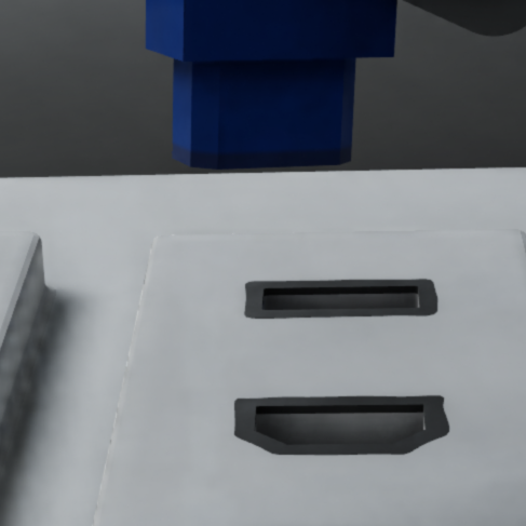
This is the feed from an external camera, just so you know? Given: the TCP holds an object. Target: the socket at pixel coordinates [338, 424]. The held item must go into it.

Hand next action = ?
Swing the object's tail end 3° left and 9° closer to the camera, pivoting on its bottom. Turn it 22° clockwise, as seen from its tail end. Shift the object 7.4 mm right and 7.4 mm farther from the camera. Then slide it straight in.

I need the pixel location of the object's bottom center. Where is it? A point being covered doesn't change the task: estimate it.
[265, 161]

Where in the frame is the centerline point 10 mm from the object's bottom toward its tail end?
[268, 53]

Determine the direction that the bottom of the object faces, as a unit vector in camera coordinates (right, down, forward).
[-0.01, 0.92, 0.40]

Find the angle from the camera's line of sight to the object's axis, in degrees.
81

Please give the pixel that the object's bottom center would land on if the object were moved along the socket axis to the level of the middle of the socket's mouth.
[269, 455]

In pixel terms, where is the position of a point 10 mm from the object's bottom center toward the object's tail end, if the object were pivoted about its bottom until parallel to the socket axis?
[263, 56]

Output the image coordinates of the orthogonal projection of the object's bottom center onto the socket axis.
[339, 136]
